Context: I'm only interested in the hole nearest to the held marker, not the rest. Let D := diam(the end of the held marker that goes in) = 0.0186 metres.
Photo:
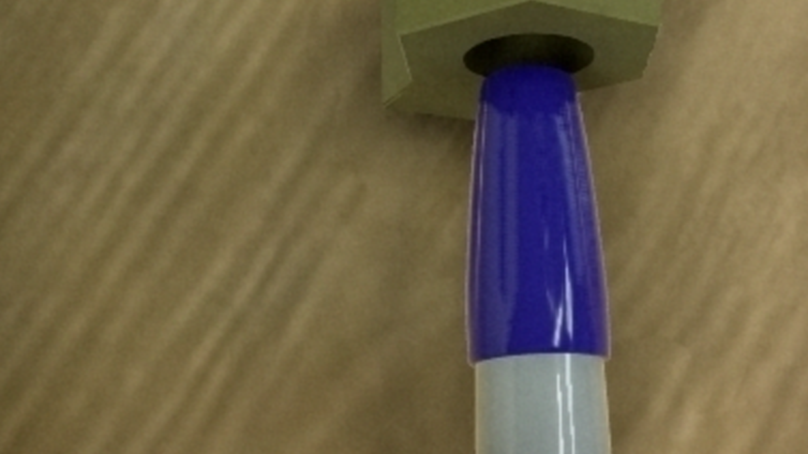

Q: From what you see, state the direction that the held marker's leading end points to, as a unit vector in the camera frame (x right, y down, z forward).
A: [-0.04, -0.96, 0.28]
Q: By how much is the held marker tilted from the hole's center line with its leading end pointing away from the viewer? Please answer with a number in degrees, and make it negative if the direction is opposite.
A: 3
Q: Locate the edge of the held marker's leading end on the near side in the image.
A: [526, 64]
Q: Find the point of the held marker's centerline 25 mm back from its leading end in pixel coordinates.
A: [534, 235]
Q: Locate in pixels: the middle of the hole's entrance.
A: [528, 58]
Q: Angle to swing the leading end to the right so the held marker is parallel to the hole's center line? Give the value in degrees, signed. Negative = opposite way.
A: 0
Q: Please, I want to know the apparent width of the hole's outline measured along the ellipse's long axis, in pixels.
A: 132
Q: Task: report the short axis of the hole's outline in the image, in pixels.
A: 48
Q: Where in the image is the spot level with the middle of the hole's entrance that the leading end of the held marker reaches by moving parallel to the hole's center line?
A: [527, 68]
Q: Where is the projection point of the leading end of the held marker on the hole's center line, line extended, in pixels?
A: [529, 75]
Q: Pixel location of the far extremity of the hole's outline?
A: [529, 81]
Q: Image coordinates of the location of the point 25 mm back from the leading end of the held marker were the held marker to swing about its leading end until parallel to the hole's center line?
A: [535, 237]
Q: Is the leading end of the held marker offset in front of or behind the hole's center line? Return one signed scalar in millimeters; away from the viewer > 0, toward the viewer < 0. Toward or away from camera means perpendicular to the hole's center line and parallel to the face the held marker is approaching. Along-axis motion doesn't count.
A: 4.2
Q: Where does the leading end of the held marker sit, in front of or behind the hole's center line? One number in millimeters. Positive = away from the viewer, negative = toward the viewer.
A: 4.2
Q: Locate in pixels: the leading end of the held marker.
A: [527, 84]
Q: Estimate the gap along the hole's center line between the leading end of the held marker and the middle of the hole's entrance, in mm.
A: 2.8
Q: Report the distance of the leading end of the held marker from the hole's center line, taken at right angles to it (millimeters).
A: 4.2
